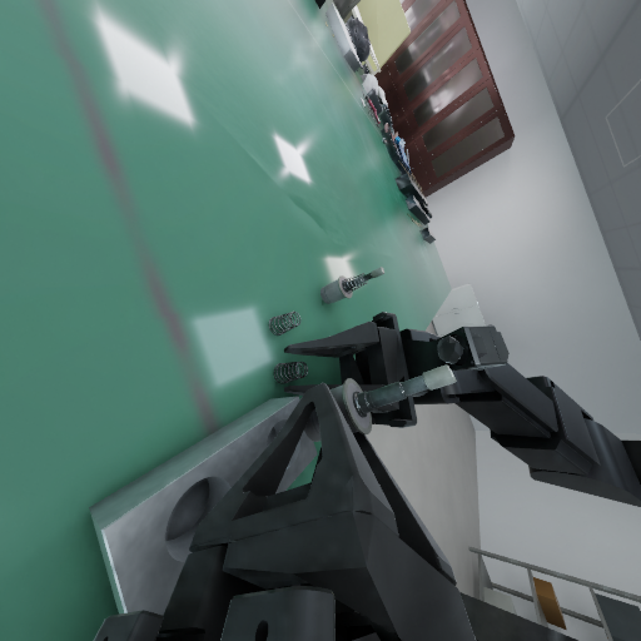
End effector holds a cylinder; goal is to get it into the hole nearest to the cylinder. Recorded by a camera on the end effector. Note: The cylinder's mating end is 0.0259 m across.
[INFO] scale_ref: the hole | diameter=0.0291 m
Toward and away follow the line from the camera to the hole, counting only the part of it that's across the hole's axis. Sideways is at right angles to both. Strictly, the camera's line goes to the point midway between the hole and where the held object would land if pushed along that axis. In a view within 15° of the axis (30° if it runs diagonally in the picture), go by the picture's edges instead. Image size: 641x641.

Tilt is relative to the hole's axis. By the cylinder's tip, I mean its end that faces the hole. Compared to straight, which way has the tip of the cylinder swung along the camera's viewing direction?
Toward the camera
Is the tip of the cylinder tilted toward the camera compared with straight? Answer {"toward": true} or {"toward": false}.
{"toward": true}
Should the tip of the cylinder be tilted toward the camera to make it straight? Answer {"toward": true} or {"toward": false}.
{"toward": false}
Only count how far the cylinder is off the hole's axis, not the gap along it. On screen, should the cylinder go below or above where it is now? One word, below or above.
below
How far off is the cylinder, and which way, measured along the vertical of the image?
14.0 mm toward the top
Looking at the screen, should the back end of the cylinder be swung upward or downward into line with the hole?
downward
